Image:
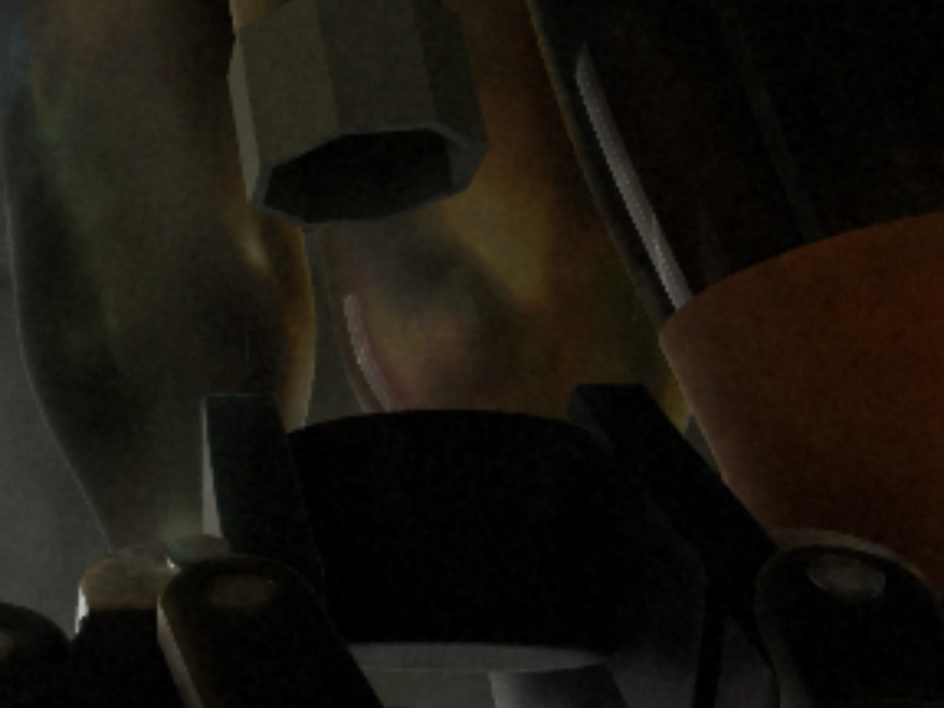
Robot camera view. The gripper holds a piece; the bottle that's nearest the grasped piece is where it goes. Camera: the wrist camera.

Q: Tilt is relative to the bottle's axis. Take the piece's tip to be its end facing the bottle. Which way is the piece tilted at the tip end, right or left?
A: Right

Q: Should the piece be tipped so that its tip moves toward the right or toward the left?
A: Its tip should move toward the left.

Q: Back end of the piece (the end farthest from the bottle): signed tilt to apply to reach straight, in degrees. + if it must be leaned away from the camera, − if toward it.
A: -3°

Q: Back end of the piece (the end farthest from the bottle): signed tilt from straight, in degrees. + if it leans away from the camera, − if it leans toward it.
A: 3°

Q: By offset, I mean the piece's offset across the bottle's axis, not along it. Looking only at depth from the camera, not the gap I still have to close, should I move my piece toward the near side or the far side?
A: Toward the far side.

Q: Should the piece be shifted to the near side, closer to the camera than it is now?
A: No
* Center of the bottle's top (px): (365, 180)
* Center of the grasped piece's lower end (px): (436, 443)
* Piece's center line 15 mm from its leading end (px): (444, 603)
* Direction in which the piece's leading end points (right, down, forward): [0.03, -0.94, 0.34]
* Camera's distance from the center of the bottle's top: 18.0 cm
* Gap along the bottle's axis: 30.0 mm
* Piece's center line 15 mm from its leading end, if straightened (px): (469, 600)
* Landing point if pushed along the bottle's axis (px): (378, 162)
